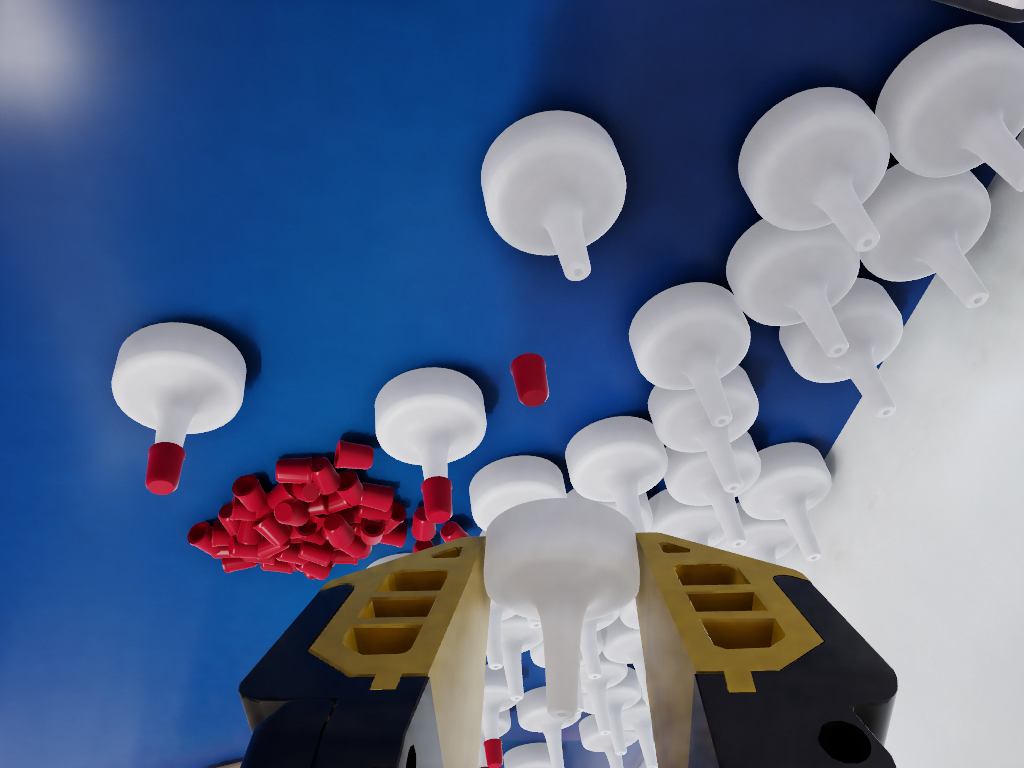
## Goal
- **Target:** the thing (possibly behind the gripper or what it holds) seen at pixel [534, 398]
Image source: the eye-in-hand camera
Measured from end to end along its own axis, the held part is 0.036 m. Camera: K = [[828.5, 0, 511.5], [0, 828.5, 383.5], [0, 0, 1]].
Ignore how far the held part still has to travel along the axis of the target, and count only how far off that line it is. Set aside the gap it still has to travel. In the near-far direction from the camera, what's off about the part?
It's too far from the camera.
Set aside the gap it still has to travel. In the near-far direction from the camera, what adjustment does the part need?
Move it nearer the camera.
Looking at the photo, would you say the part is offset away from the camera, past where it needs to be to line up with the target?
Yes
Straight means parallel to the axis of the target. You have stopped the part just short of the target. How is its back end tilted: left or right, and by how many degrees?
Left, 10°
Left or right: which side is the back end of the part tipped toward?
Left
